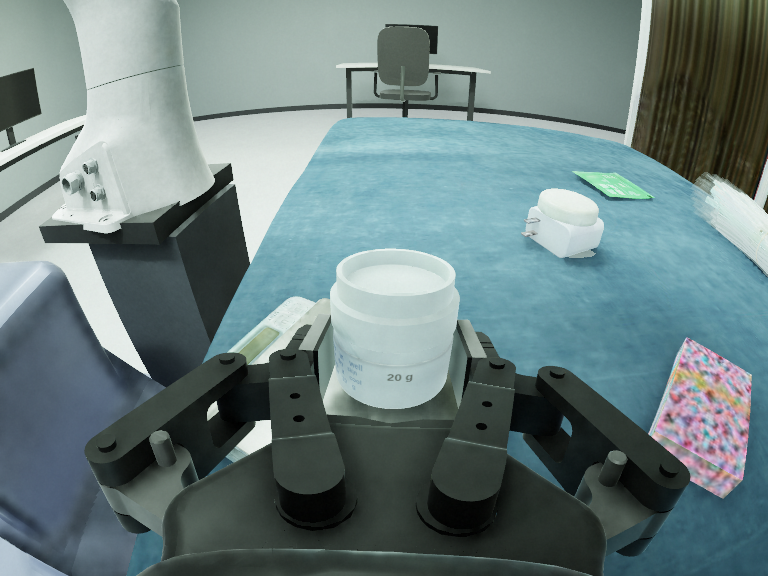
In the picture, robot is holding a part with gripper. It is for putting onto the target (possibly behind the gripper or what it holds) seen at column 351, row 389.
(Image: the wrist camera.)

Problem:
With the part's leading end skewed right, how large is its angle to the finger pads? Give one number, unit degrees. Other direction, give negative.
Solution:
0
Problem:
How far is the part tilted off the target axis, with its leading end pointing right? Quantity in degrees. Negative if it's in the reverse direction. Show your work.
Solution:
Leading end at (391, 373)
30 mm back along its center line: (394, 313)
If it were straight, that would be at (393, 321)
The difference has a component of 1.9 px right
At about 2.59 px/mm, that's 1.9 / 2.59 = 0.7 mm
Its top leans asin(0.7 / 30) = 1° that way, so its leading end points left
=> -1
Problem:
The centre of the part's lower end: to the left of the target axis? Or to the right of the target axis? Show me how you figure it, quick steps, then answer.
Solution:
Leading end at (391, 373), target at (351, 389)
Gap along the axis ≈ 7.0 mm
Pushed straight on, it lands at (390, 383)
Its miss has a component of 40.0 px right
Scale that way ≈ 2.26 px/mm
Offset = 40.0 / 2.26 = 17.7 mm
=> Right
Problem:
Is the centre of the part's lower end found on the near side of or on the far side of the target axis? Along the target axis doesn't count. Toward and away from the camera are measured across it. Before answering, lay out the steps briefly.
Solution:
Leading end at (391, 373), target at (351, 389)
Gap along the axis ≈ 7.0 mm
Pushed straight on, it lands at (390, 383)
Its miss has a component of 4.4 px to the far side
Scale that way ≈ 1.73 px/mm
Offset = 4.4 / 1.73 = 2.5 mm
=> Far side
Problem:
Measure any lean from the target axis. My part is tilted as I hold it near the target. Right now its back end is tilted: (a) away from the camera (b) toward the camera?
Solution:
a
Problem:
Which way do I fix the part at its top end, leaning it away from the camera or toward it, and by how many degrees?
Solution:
Toward the camera, 10°
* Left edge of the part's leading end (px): (337, 373)
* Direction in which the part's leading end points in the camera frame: [-0.03, 0.90, 0.43]
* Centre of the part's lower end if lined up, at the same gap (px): (350, 379)
